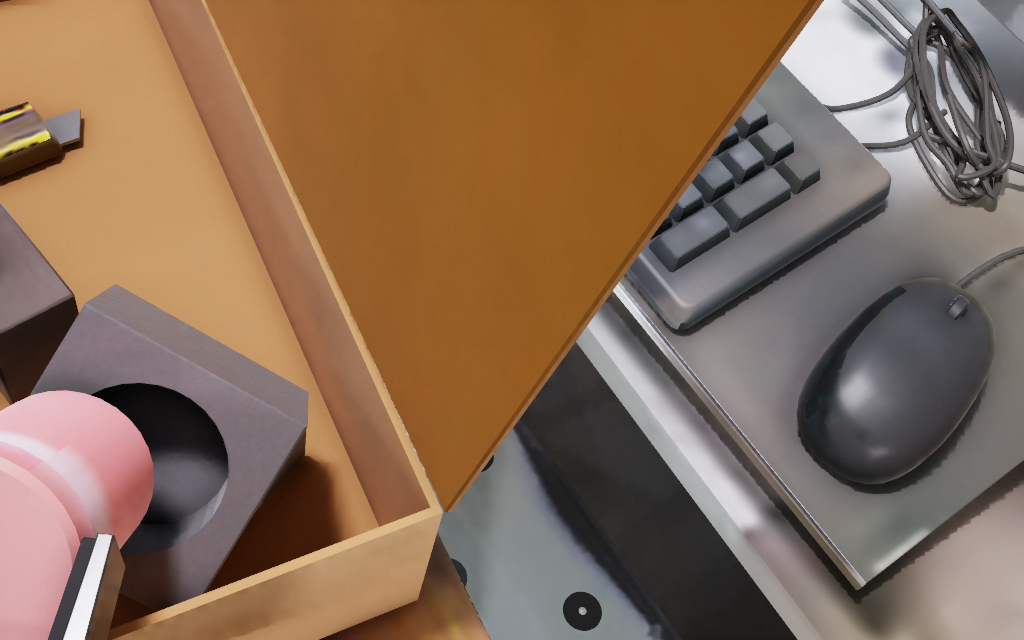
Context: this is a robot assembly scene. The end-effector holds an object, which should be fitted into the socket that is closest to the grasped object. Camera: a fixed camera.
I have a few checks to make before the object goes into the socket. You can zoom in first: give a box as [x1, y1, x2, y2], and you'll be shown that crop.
[0, 250, 390, 640]
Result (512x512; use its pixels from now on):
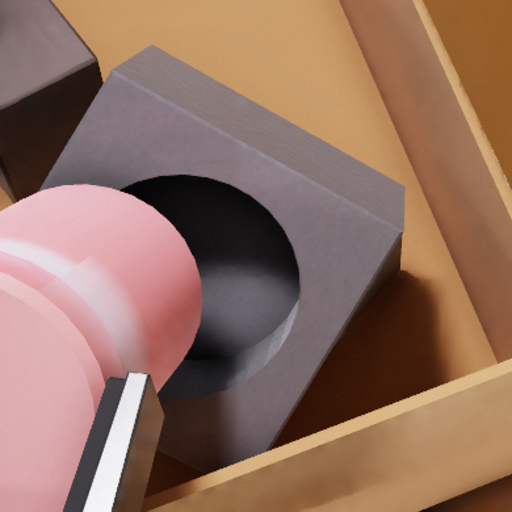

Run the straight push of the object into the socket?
Not yet. Tilt the object's rear end 8° right, pivoting on its leading end. Move the object 2.0 cm right. Then slide it straight in.
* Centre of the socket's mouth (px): (181, 287)
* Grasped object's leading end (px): (86, 295)
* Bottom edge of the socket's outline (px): (186, 398)
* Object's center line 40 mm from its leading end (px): (16, 356)
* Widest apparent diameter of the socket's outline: 241 px
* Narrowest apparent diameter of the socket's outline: 222 px
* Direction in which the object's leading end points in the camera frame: [-0.05, -0.16, 0.99]
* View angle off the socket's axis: 18°
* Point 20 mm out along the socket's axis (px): (167, 312)
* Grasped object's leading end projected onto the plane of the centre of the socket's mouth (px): (91, 290)
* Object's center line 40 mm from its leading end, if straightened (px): (43, 351)
